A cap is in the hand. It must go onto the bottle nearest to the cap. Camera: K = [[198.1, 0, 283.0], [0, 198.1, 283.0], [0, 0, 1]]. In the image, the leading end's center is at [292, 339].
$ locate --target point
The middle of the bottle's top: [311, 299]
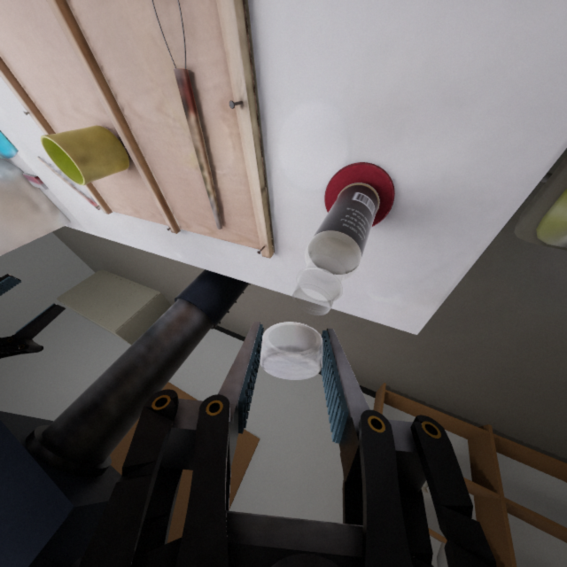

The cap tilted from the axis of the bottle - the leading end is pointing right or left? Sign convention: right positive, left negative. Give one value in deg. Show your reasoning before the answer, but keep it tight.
Leading end at [292, 339]
20 mm back along its center line: [290, 367]
If it were straight, that would be at [279, 365]
The difference has a component of 10.2 px right
At about 1.58 px/mm, that's 10.2 / 1.58 = 6.5 mm
Its rear end leans asin(6.5 / 20) = 19° that way, so its leading end points left
Answer: -19
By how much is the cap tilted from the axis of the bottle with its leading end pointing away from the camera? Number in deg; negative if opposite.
11
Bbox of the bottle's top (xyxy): [293, 284, 332, 313]
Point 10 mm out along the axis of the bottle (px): [307, 309]
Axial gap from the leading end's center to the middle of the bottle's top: 37.8 mm
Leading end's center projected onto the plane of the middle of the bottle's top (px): [310, 300]
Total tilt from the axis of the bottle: 22°
